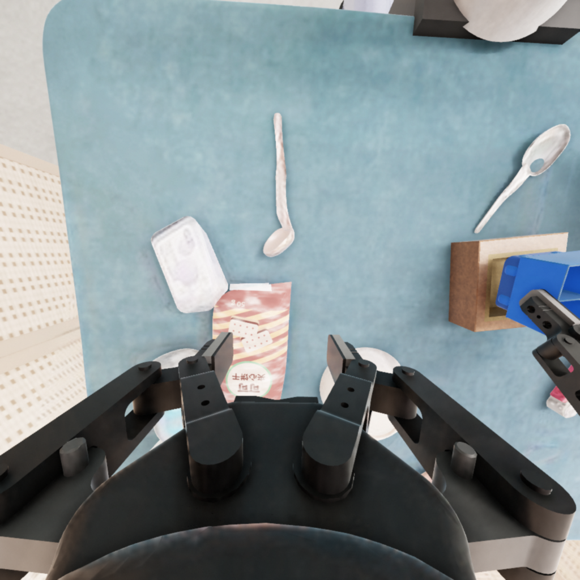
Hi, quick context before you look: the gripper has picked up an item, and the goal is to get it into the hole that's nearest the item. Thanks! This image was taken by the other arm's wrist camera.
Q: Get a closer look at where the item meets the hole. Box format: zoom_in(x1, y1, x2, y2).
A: zoom_in(430, 200, 580, 350)
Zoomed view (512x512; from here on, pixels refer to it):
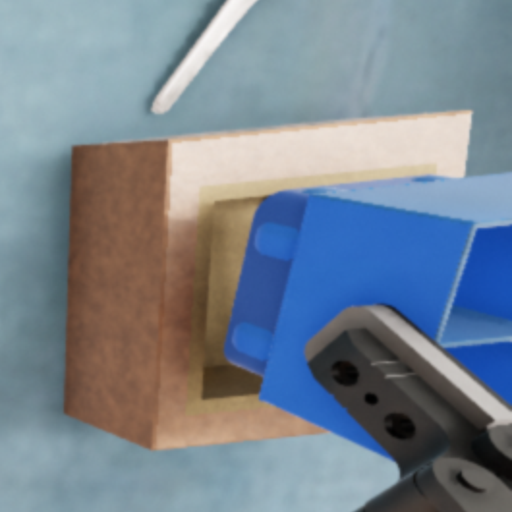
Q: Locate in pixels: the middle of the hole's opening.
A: (308, 292)
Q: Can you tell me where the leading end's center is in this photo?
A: (330, 273)
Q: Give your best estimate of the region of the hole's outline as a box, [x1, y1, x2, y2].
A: [201, 180, 420, 399]
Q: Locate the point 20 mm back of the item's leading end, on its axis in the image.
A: (403, 293)
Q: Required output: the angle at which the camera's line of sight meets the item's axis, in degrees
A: 51
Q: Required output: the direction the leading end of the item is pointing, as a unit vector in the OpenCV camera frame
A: [-0.02, -0.33, 0.94]
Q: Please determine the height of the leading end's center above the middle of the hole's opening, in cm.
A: 1.3
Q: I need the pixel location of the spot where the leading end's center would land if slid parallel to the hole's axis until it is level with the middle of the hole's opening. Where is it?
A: (286, 268)
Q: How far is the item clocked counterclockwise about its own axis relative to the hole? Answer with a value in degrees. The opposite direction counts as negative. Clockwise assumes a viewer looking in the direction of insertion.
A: +1
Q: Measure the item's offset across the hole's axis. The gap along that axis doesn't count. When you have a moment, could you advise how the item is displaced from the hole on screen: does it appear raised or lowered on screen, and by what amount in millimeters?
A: Raised, 7 mm
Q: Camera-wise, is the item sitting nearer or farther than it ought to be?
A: nearer
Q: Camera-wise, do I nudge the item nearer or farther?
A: farther
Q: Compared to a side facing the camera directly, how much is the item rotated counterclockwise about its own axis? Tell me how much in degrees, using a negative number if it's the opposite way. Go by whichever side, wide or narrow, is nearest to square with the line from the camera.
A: +20
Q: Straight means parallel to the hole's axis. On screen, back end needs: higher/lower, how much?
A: Higher, 9°
